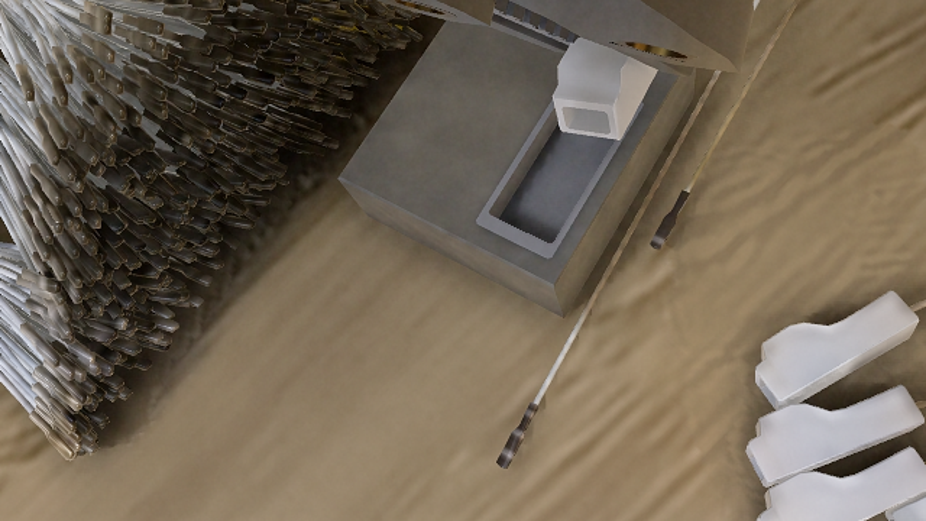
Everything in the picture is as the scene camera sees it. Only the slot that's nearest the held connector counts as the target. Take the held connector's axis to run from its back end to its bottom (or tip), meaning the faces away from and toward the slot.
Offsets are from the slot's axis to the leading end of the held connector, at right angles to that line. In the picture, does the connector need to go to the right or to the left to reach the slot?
It needs to go to the left.
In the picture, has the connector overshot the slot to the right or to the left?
It has overshot to the right.
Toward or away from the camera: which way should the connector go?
Away from the camera
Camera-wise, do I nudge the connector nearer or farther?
farther
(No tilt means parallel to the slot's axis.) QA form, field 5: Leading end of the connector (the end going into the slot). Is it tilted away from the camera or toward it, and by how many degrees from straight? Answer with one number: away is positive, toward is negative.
-18°
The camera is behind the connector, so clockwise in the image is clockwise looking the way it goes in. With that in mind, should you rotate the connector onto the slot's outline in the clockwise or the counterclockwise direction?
Rotate it in the clockwise direction.
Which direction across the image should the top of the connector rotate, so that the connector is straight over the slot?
Right
